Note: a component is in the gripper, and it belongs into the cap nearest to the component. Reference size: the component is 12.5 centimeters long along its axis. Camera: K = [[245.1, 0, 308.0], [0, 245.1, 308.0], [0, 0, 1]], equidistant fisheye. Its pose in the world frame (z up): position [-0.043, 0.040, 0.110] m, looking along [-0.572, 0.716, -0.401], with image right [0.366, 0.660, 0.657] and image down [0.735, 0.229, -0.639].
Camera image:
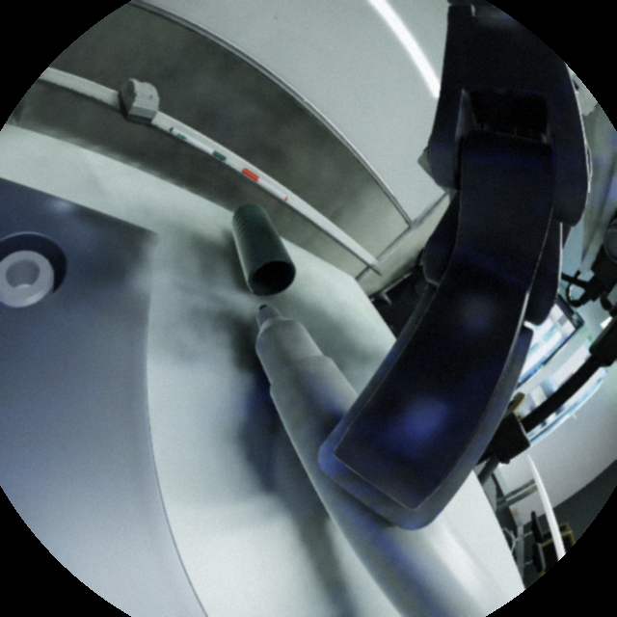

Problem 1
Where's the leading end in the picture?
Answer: [263, 307]

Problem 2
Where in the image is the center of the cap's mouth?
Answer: [273, 278]

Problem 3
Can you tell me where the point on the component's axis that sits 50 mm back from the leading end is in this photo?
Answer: [344, 449]

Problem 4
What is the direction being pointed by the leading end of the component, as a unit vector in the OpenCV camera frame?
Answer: [-0.44, -0.59, 0.68]

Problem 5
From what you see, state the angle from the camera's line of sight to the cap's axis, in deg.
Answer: 46°

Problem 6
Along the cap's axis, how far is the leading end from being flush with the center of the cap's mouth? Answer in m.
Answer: 0.0082 m

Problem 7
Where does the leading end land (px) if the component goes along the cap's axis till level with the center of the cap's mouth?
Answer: [257, 289]

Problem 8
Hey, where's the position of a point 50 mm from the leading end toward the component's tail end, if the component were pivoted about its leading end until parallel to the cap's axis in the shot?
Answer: [322, 463]

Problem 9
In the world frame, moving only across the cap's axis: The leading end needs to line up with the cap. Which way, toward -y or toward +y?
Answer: +y

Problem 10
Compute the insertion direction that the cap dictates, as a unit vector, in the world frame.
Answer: [-1.00, 0.00, 0.01]

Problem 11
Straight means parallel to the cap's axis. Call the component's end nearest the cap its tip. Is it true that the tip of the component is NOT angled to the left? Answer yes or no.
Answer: no

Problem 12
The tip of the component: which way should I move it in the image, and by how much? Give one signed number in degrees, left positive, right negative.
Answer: -6°

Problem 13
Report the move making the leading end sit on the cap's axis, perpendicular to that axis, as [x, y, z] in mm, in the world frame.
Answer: [0.0, 2.2, 6.5]

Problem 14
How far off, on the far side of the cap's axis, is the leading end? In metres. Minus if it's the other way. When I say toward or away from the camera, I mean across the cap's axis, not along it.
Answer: +0.0023

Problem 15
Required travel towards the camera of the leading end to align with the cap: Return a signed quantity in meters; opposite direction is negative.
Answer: +0.0023

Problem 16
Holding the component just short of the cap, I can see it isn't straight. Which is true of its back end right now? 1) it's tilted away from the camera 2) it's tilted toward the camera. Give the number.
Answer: 2

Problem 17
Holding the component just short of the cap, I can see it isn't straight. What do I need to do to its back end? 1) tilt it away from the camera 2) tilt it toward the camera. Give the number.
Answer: 1

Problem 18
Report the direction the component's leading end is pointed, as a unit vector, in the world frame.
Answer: [-0.98, 0.06, -0.19]

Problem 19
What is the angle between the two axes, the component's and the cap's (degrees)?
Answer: 12°
